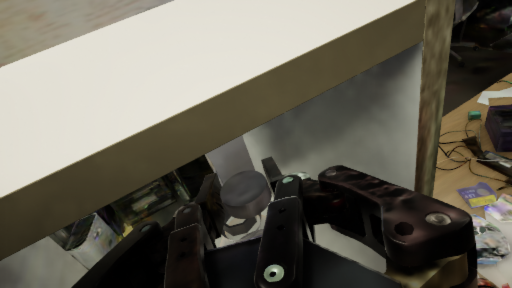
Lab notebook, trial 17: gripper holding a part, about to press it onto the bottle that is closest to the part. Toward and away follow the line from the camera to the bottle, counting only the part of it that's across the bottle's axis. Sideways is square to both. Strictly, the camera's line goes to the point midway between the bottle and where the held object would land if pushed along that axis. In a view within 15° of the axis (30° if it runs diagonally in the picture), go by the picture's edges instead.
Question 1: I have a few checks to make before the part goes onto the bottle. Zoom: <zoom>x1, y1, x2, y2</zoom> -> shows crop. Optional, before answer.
<zoom>180, 140, 310, 270</zoom>
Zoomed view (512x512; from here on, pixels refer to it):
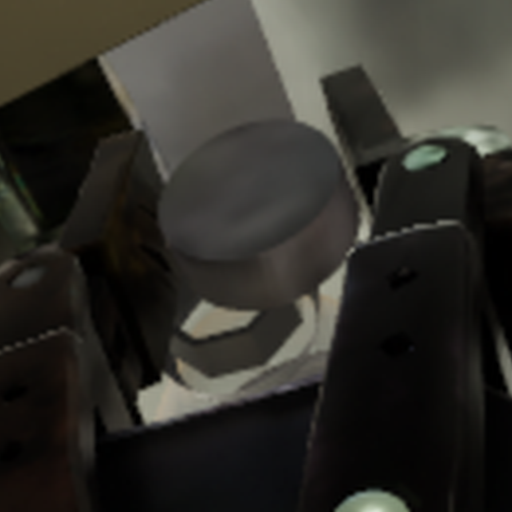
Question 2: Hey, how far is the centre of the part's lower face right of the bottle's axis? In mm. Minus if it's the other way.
9.9
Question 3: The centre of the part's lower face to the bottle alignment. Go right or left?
left
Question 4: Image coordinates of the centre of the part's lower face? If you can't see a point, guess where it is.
[271, 235]
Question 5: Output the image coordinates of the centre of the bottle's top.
[220, 284]
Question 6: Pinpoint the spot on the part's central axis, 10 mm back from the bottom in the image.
[249, 189]
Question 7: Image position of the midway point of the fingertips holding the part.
[252, 156]
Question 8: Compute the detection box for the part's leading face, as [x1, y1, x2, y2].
[182, 168, 361, 312]
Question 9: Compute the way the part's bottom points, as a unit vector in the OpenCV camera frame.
[0.29, 0.78, 0.56]
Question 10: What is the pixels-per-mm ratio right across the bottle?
6.7
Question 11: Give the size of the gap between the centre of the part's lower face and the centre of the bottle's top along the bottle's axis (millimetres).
6.1 mm
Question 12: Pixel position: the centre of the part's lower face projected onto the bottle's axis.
[207, 258]
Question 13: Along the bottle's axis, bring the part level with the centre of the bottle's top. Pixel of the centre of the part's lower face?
[282, 262]
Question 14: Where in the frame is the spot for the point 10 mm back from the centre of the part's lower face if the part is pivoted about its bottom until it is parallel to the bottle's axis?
[250, 189]
